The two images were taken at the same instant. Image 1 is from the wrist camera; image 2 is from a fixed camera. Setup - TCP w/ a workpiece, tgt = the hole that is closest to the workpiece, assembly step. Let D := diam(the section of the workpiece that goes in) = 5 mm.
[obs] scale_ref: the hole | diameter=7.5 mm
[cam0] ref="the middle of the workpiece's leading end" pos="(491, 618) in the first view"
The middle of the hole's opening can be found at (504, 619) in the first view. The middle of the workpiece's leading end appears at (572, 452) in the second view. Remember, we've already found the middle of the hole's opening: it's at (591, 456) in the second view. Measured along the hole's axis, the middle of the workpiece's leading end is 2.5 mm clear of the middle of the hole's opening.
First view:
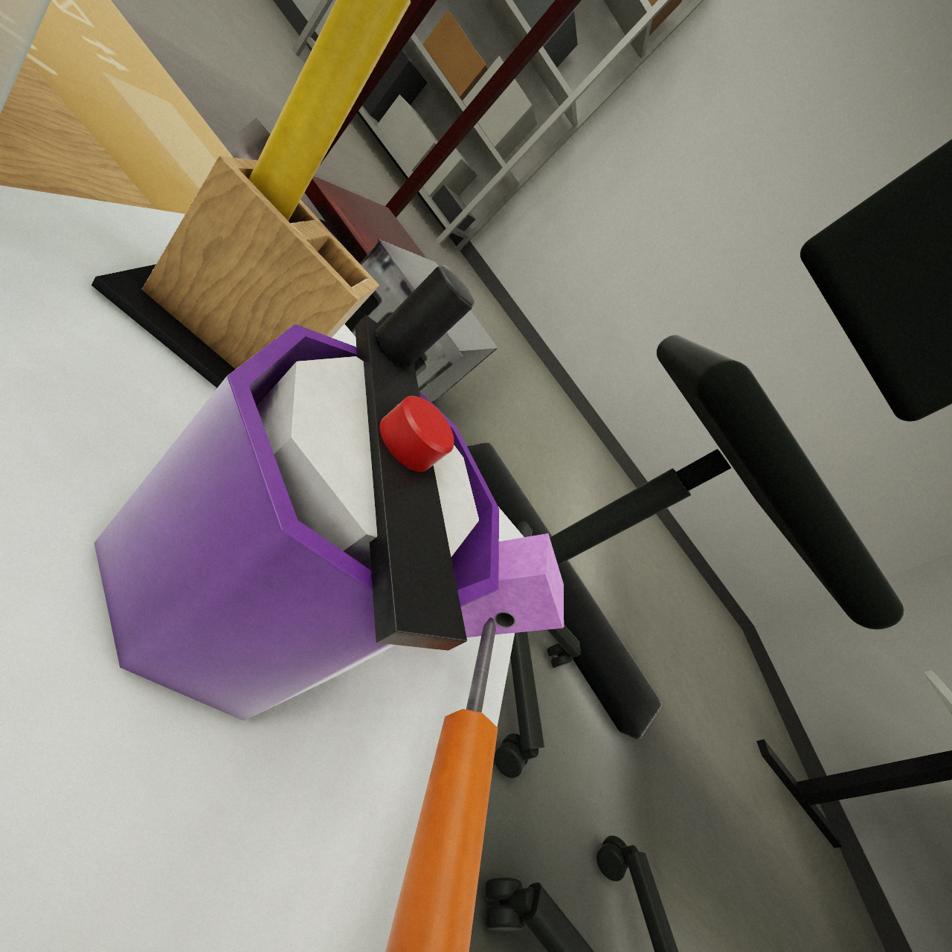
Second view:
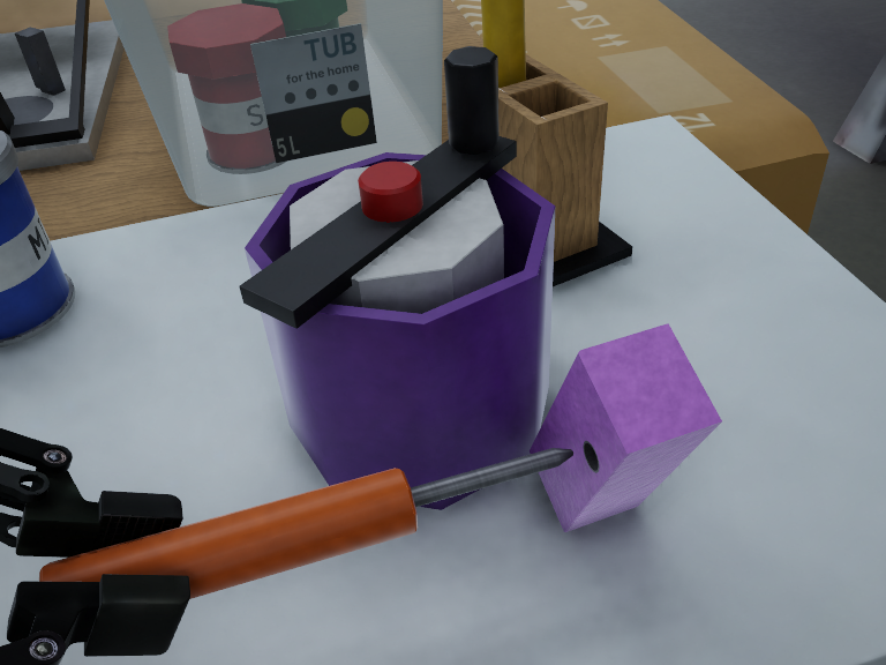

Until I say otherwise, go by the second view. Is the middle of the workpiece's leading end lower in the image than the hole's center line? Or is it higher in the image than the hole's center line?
Higher

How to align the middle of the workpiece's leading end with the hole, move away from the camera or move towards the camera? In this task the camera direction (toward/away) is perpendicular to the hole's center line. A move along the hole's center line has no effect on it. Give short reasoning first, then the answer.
The second view: leading end at (572, 452), hole at (591, 456)
The first view: leading end at (491, 618), hole at (504, 619)
Let g be the gap along the axis, d the offset away from the second view's camera, and s the offset downward in the second view
s ≈ -2.6 mm
In the second view it looks 4.1 mm out along the axis: 0.94 g + 0.35 d = 4.1
In the first view it looks -5.3 mm across the axis (right is positive): -0.99 d + 0.15 s = -5.3
Solving: g = 2.5 mm, d = 5.0 mm
=> Towards

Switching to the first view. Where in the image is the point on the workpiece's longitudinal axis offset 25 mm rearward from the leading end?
(481, 671)

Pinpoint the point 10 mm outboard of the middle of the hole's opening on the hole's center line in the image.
(501, 639)

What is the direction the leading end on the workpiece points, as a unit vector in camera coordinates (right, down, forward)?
[0.17, -0.42, 0.89]

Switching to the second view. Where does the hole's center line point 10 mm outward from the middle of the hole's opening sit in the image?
(555, 468)

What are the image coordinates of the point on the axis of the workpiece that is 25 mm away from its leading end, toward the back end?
(483, 477)

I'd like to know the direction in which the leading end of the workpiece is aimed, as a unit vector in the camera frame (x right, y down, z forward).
[0.95, -0.22, 0.24]

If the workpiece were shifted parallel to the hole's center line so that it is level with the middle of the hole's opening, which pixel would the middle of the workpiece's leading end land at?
(581, 449)

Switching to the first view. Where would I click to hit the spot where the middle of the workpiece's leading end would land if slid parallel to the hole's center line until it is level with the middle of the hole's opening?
(492, 614)
